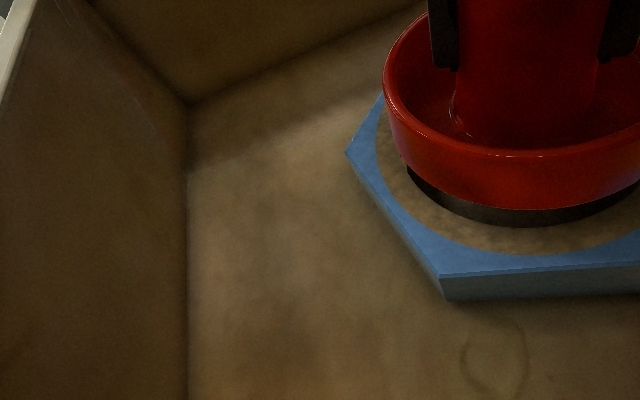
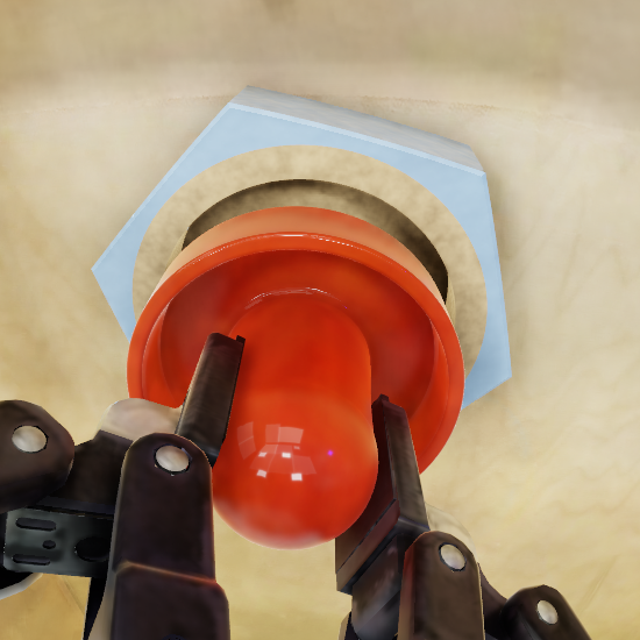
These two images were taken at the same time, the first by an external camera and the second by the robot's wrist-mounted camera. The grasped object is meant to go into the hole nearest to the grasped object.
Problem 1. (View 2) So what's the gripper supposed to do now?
Swing the grasped object's rear end 3° left and 6° away from the camera, pivoting on its leading end. Shift the grasped object 0.7 mm right and 3.2 mm towards the camera. Then guide it straight in.
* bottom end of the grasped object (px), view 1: (518, 107)
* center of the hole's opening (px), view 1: (516, 119)
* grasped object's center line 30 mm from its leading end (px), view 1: (528, 13)
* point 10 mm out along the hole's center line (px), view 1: (517, 98)
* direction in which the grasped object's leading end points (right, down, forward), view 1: [0.30, 0.58, 0.76]
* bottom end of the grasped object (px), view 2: (297, 353)
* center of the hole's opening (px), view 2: (305, 321)
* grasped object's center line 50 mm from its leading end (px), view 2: (286, 497)
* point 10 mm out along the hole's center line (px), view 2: (301, 344)
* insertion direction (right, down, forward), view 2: [0.13, -0.62, 0.77]
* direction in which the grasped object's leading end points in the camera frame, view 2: [0.06, -0.55, 0.83]
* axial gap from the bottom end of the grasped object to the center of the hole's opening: 9.6 mm
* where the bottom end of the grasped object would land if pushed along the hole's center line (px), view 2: (301, 331)
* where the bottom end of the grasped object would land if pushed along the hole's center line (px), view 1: (517, 128)
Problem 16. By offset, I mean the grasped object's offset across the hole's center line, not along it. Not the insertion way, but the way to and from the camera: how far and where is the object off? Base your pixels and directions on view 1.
3.3 mm too close to the camera
